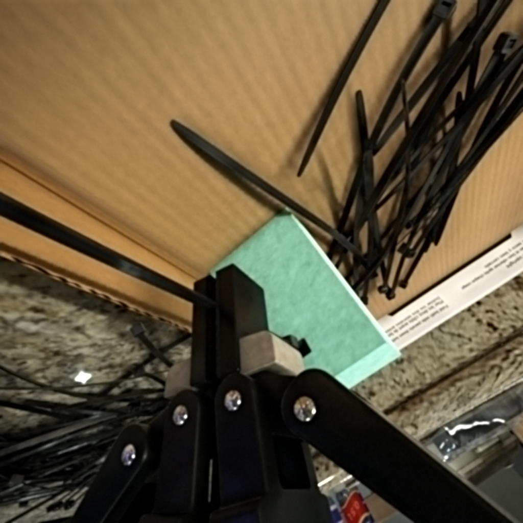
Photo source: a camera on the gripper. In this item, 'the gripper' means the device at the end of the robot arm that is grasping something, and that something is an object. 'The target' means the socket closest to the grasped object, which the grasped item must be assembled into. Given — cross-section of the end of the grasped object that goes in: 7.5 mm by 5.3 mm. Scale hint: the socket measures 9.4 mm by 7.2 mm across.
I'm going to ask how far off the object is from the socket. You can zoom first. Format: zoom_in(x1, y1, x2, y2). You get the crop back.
zoom_in(230, 300, 330, 400)
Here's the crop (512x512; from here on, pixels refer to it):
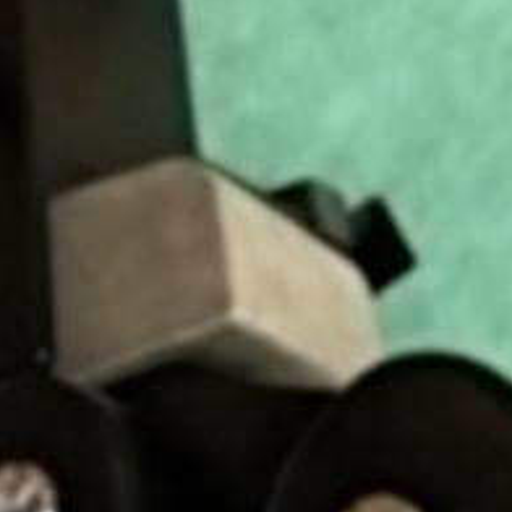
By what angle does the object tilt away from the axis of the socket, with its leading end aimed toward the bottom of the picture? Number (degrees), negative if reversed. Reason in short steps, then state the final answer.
Leading end at (320, 237)
10 mm back along its center line: (266, 207)
If it were straight, that would be at (268, 214)
The difference has a component of 5.8 px toward the top of the picture
At about 12.12 px/mm, that's 5.8 / 12.12 = 0.5 mm
Its rear end leans asin(0.5 / 10) = 3° that way, so its leading end points toward the bottom of the picture
Final answer: 3
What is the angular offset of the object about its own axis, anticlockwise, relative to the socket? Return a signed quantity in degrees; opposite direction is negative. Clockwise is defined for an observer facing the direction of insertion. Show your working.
Across its leading end, its midline runs from (314, 210) to (325, 264)
Matched to the socket, that would run from (308, 213) to (332, 261)
So it's rolled about 16° clockwise
Final answer: -16
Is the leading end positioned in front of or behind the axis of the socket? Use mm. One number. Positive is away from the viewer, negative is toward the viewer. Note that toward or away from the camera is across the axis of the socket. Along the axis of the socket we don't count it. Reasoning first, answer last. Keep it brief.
Leading end at (320, 237), socket at (354, 259)
Gap along the axis ≈ 0.8 mm
Pushed straight in, it lands at (324, 238)
Its miss has a component of 35.6 px away from the viewer
Scale that way ≈ 10.26 px/mm
Offset = 35.6 / 10.26 = 3.5 mm
Final answer: 3.5
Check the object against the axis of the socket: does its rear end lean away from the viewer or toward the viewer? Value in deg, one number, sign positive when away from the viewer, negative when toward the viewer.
3
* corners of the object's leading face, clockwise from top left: (279, 223), (351, 197), (362, 251), (289, 277)
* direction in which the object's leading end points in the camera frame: [0.53, 0.44, 0.72]
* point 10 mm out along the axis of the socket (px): (303, 237)
